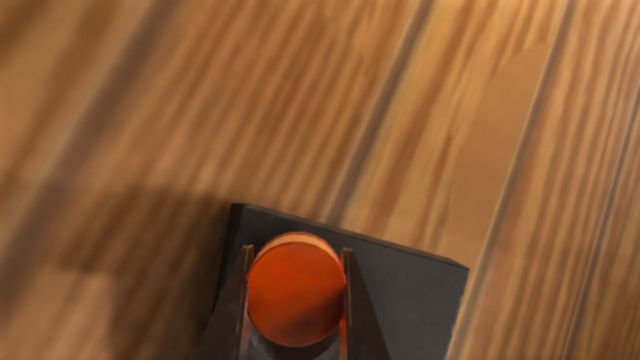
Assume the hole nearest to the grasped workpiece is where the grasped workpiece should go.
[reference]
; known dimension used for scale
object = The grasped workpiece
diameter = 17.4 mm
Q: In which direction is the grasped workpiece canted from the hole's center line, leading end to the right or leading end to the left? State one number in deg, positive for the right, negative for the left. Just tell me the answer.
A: -0.6
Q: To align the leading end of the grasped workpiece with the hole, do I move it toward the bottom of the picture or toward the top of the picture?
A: Down
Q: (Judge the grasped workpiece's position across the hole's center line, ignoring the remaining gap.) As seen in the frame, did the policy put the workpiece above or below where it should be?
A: Above
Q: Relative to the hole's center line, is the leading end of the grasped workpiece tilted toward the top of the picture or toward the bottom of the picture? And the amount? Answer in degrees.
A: Down, 1.5 degrees
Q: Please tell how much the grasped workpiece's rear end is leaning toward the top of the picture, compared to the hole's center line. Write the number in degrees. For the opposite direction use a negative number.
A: 1.5
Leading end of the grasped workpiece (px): [297, 278]
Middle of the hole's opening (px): [293, 313]
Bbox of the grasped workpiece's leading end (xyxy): [251, 232, 342, 324]
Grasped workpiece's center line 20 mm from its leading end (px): [296, 291]
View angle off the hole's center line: 10.4 degrees
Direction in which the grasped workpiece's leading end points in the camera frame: [-0.03, 0.04, 1.00]
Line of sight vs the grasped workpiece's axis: 6.0 degrees
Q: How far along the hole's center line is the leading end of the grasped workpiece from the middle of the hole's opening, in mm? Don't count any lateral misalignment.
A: Unclear from nearly end-on: roughly 3 to 18 mm. A side view would help.
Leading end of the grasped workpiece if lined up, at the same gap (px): [292, 318]
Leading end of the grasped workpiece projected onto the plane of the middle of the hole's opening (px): [297, 274]
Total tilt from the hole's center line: 1.6 degrees
